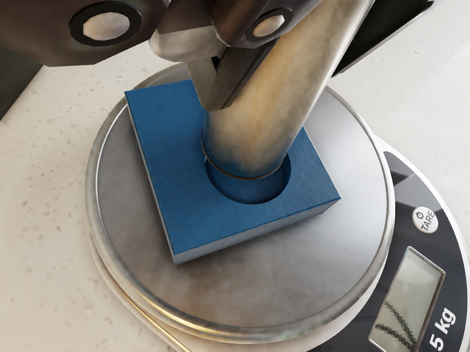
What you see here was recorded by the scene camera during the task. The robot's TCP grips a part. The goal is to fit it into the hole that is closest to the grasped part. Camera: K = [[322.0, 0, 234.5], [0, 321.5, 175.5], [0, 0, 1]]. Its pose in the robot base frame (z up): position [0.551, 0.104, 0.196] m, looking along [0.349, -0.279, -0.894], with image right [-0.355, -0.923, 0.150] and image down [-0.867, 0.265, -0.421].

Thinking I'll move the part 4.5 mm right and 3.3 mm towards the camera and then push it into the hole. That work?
Yes. It's already straight, so go ahead.
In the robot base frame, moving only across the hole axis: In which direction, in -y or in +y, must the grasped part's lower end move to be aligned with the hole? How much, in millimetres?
-y, 1.3 mm
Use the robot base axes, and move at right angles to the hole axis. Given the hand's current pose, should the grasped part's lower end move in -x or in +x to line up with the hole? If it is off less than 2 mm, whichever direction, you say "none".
-x
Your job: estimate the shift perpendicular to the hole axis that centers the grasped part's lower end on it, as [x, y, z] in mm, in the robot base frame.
[-5.4, -1.3, 0.0]
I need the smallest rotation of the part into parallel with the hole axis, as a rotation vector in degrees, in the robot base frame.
[0, 0, 0]
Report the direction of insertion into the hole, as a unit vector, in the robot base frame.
[0.00, 0.00, -1.00]
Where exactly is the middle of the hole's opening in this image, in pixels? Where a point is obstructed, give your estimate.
(248, 163)
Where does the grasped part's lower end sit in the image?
(244, 141)
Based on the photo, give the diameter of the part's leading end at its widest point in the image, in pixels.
86 px
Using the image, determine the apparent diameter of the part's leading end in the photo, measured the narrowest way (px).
72 px
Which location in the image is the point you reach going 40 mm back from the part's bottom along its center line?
(269, 63)
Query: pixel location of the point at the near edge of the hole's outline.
(234, 201)
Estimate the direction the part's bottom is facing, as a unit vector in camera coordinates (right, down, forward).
[-0.14, 0.42, 0.89]
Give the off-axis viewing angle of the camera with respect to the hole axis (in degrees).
29.6 degrees
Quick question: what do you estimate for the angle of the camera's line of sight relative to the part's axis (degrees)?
32.9 degrees
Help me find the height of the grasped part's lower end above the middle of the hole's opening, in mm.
8.5 mm
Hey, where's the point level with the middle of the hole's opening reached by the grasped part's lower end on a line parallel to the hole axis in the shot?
(240, 152)
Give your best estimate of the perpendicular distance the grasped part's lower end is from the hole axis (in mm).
5.6 mm
